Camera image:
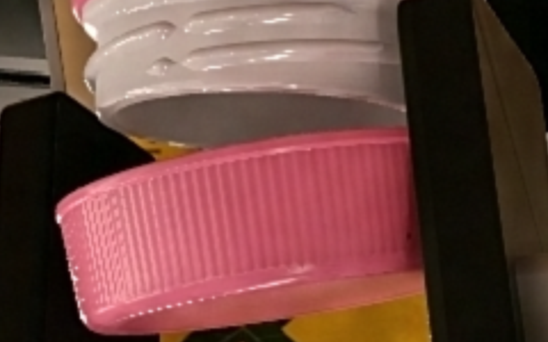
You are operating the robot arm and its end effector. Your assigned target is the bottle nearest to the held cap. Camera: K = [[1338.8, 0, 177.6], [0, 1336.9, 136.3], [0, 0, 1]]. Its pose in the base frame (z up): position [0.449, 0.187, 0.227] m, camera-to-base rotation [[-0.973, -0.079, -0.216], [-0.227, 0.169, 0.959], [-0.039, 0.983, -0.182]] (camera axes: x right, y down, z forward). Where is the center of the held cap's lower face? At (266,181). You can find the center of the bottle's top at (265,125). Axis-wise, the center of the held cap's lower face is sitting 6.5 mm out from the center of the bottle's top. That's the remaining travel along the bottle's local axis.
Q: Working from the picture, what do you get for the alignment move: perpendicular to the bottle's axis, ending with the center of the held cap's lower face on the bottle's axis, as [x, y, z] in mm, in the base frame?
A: [-1.1, 4.6, 0.0]
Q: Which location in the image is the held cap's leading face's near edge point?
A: (267,137)
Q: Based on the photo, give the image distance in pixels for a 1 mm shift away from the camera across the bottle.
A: 1.9
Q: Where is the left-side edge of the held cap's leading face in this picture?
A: (57,213)
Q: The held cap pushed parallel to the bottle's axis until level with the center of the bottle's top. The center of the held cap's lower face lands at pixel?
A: (268,116)
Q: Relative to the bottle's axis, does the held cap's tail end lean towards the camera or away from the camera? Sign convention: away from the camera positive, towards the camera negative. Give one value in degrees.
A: -1
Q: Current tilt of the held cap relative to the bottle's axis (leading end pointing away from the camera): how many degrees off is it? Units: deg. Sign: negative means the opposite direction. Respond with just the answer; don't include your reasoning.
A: 1
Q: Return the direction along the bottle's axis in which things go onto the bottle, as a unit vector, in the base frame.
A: [0.00, 0.00, -1.00]
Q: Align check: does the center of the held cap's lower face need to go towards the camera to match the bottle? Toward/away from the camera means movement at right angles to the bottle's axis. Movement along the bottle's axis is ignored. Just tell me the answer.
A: no
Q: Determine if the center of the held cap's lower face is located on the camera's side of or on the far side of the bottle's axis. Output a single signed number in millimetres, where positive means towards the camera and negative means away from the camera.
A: 4.7
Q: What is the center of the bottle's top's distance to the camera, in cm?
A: 13.6 cm
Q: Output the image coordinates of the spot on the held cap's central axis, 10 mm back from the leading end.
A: (283,283)
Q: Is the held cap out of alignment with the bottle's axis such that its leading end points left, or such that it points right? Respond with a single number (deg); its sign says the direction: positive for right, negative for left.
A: -11
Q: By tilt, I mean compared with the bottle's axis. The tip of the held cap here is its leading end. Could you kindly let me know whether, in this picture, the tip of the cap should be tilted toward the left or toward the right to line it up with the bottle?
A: The tip should be tilted toward the right.
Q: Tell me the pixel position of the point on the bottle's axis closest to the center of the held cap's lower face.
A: (264,188)
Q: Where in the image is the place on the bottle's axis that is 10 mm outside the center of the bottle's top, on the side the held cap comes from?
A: (263,223)
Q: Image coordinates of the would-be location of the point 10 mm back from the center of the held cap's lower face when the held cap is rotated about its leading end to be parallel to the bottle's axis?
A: (264,285)
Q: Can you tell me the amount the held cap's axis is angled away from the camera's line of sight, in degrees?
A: 80
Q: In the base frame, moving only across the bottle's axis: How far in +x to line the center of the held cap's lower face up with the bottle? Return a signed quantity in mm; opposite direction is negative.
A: -1.1
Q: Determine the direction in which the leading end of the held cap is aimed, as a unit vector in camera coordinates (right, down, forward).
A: [-0.14, -0.97, 0.22]
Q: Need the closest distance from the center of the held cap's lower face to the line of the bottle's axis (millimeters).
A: 4.8
